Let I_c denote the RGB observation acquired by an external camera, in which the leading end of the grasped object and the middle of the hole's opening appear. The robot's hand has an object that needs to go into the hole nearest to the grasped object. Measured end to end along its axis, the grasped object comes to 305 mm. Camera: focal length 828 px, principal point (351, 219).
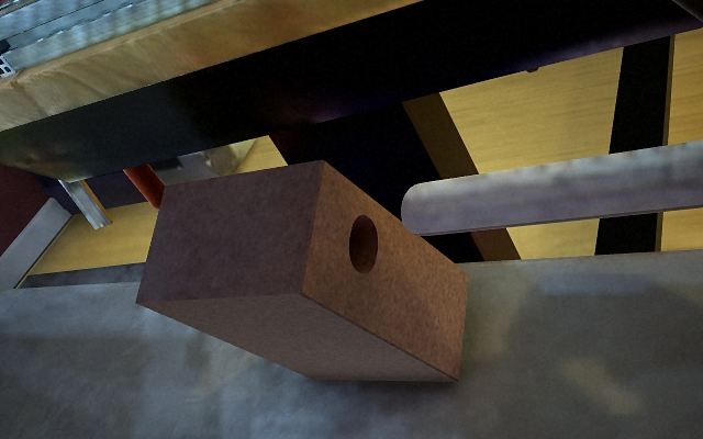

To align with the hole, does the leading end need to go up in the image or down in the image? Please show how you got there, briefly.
Leading end at (407, 211), hole at (363, 244)
Gap along the axis ≈ 11.1 mm
Pushed straight in, it lands at (362, 216)
Its miss has a component of 28.0 px up in the image
Scale that way ≈ 4.61 px/mm
Offset = 28.0 / 4.61 = 6.1 mm
=> down
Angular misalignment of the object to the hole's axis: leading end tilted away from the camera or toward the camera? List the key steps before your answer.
If it were straight, the object would be seen about 60° from end-on
It's seen about 55° from end-on
Its back end leans 60 - 55 = 5° toward the camera, so its leading end points away from the camera
=> away
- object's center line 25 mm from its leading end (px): (513, 198)
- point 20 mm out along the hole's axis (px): (446, 236)
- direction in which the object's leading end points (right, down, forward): [-0.77, 0.10, 0.63]
